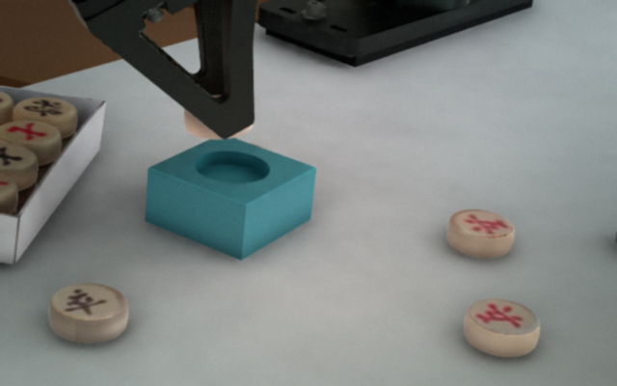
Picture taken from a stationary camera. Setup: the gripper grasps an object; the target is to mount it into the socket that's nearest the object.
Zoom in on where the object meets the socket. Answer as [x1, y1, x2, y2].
[120, 40, 330, 250]
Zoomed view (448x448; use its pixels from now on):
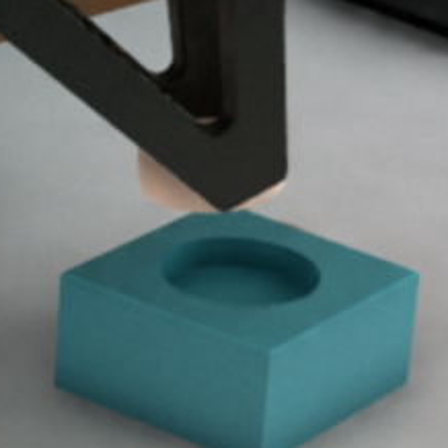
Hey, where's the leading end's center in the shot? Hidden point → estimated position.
(212, 190)
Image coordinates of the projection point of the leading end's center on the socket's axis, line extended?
(246, 188)
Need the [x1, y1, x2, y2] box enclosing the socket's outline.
[158, 237, 321, 305]
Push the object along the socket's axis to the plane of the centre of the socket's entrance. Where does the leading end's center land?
(205, 272)
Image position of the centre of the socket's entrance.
(239, 270)
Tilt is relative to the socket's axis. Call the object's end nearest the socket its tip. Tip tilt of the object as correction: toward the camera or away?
As correction, the tip should be tilted 2.5° away from the camera.
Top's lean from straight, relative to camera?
2.5° away from the camera.
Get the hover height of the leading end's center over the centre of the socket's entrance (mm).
16.5
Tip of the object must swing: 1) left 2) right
1
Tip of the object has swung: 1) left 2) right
2
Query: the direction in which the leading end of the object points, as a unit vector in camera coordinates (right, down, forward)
[0.01, 0.92, 0.39]
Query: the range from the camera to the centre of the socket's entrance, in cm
55.9 cm
